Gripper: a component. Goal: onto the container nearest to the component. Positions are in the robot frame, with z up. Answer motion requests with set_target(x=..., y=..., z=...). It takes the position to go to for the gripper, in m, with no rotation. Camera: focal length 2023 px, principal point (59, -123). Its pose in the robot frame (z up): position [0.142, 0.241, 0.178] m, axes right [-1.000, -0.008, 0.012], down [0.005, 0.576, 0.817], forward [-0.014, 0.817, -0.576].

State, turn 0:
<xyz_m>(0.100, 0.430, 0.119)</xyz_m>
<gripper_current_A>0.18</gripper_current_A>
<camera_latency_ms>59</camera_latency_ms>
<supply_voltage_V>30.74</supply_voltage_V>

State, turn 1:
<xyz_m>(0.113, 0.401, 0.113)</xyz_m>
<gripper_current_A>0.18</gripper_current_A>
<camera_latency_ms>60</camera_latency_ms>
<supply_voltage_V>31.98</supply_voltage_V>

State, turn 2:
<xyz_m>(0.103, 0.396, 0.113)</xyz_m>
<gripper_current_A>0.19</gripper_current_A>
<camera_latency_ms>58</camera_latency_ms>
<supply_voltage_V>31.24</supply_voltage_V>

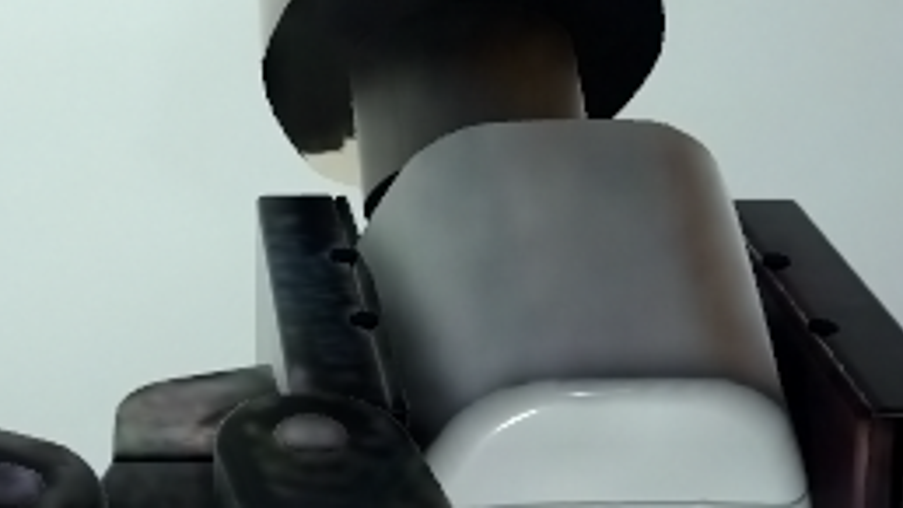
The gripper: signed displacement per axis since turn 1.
(-0.010, -0.005, 0.000)
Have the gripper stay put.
set_target(x=0.103, y=0.396, z=0.113)
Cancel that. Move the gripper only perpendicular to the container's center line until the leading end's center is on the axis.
set_target(x=0.107, y=0.391, z=0.113)
